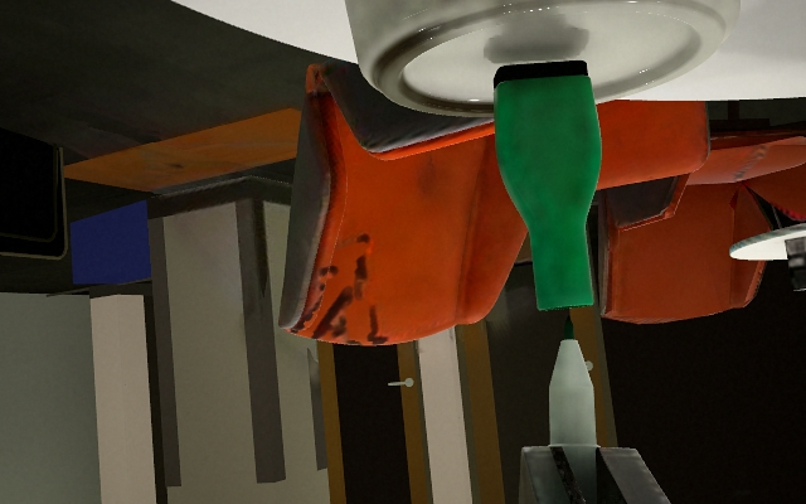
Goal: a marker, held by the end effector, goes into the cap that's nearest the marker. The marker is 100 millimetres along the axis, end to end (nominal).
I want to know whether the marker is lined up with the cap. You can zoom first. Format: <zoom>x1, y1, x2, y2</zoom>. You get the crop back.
<zoom>500, 280, 660, 440</zoom>
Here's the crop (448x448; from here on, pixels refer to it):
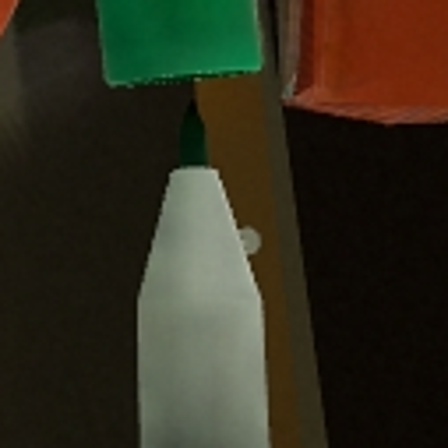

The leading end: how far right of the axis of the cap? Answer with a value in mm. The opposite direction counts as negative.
0

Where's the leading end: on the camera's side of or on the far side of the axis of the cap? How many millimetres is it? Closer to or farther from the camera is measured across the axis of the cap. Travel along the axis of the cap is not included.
Can't tell exactly from this view: probably between 11 mm to the camera's side and 13 mm to the far side. I'd look again from closer, or from another side.

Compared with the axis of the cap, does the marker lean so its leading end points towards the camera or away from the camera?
Away

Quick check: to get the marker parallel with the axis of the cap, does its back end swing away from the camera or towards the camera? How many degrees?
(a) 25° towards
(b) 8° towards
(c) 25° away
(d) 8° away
d

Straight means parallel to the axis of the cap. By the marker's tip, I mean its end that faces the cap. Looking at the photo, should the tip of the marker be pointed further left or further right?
It should be pointed further left.

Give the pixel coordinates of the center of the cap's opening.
x=184, y=78

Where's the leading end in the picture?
x=191, y=98

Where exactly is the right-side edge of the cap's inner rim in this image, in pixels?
x=253, y=71

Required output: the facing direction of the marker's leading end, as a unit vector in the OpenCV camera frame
[0.01, -0.97, 0.24]

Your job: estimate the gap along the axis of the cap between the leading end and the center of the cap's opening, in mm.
1 mm

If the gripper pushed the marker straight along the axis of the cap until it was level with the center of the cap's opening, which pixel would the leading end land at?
x=189, y=77

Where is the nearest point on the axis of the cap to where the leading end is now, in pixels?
x=186, y=98
